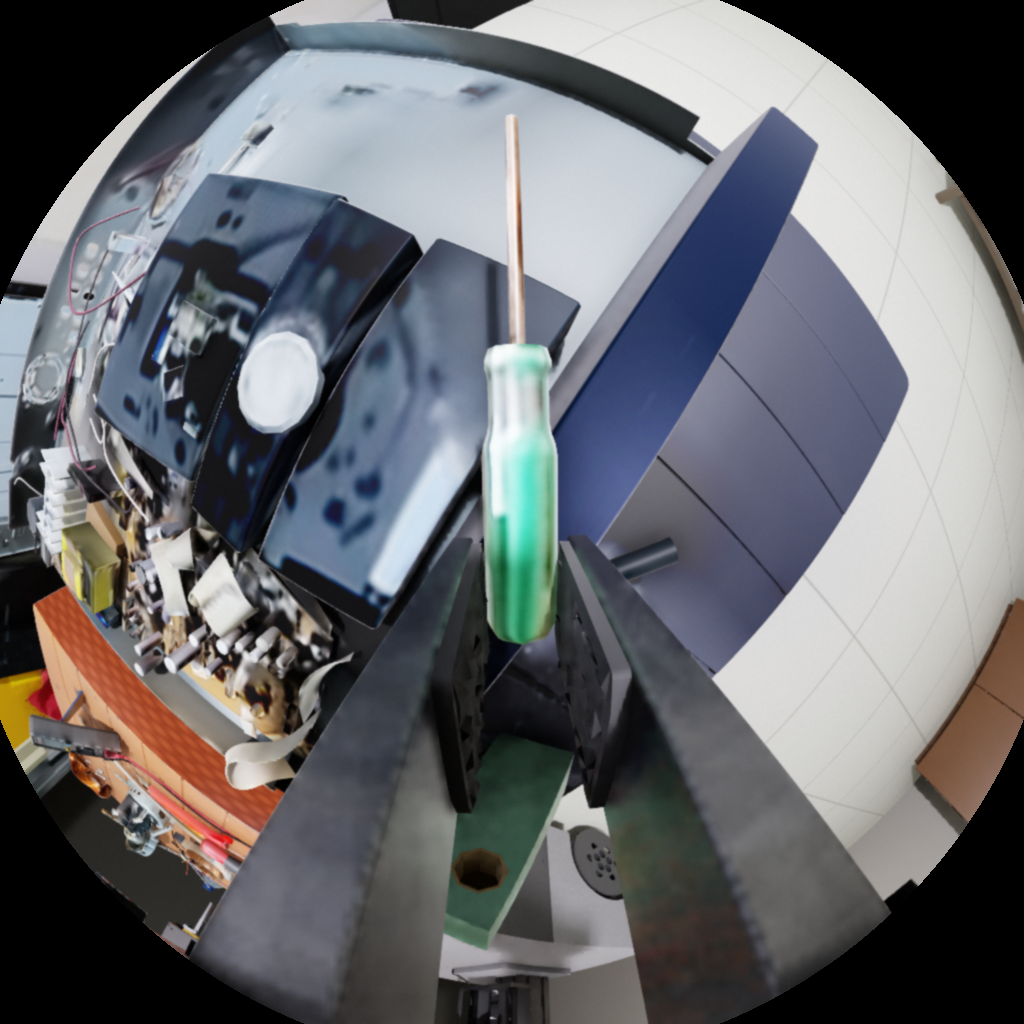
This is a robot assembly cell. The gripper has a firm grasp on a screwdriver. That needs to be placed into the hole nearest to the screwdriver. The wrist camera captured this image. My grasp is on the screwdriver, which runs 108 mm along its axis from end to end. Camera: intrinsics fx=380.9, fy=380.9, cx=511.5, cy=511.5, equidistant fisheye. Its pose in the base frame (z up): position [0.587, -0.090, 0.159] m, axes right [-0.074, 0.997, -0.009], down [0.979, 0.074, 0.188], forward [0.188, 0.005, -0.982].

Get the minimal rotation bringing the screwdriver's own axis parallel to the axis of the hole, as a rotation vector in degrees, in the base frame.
[0, -5, -5]
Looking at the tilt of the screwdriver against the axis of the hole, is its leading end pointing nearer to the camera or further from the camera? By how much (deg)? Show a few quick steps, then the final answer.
If it were straight, the screwdriver would be seen about 62° from end-on
It's seen about 57° from end-on
Its tail end leans 62 - 57 = 5° nearer to the camera, so its leading end points further from the camera
Answer: further, 5°
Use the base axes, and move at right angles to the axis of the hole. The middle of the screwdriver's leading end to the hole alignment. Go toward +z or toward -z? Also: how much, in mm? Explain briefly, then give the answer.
Move to the right ≈ -5.9 mm, along [0.00, 1.00, 0.02]
Move further from the camera ≈ 0.0 mm, along [0.00, 0.02, -1.00]
z: -5.9 × 0.02 + 0.0 × -1.0 = -0.1 mm
Answer: -z, 0.1 mm
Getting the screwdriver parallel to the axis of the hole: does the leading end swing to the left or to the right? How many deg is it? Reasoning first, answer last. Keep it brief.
Leading end at (522, 629)
50 mm back along its center line: (518, 373)
If it were straight, that would be at (543, 377)
The difference has a component of 25.7 px to the left
At about 5.61 px/mm, that's 25.7 / 5.61 = 4.6 mm
Its tail end leans asin(4.6 / 50) = 5° that way, so its leading end points to the right
Answer: left, 5°
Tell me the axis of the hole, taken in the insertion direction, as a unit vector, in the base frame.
[1.00, 0.00, 0.00]
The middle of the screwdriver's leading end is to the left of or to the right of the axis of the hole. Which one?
right
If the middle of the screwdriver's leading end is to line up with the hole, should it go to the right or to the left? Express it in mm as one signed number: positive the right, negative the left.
-5.9
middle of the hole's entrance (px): (479, 869)
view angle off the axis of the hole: 25°
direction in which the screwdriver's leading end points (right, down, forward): [0.02, 0.96, 0.27]
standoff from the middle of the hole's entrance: 112.5 mm
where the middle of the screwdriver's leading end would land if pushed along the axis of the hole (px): (495, 871)
